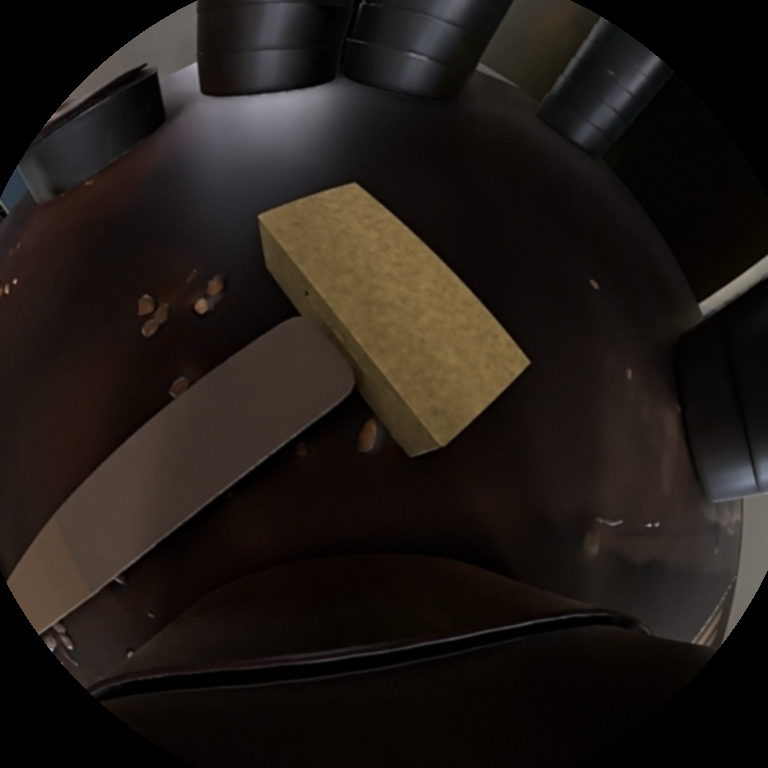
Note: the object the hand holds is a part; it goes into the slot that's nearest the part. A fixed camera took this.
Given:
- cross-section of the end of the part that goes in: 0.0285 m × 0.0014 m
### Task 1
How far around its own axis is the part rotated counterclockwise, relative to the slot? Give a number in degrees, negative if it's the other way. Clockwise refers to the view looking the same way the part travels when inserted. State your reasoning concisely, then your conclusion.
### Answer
Across its leading end, its midline runs from (310, 315) to (358, 374)
Matched to the slot, that would run from (310, 315) to (358, 375)
So it's rolled about 2° counterclockwise
So: 2

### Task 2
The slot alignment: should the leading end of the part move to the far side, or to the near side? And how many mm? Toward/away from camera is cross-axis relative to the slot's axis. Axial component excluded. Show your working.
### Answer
Leading end at (333, 343), slot at (334, 330)
Gap along the axis ≈ 2.4 mm
Pushed straight in, it lands at (340, 339)
Its miss has a component of 0.8 px to the near side
Scale that way ≈ 1.15 px/mm
Offset = 0.8 / 1.15 = 0.7 mm
So: far side, 0.7 mm

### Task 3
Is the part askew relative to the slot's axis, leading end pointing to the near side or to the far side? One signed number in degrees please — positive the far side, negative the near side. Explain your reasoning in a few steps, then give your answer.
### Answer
If it were straight, the part would be seen about 73° from end-on
It's seen about 76° from end-on
Its tail end leans 76 - 73 = 3° to the far side, so its leading end points to the near side
So: -3
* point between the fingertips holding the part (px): (8, 617)
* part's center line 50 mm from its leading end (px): (185, 452)
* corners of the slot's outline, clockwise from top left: (305, 289), (368, 370), (366, 374), (305, 296)
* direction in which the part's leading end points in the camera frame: [0.76, -0.57, 0.30]
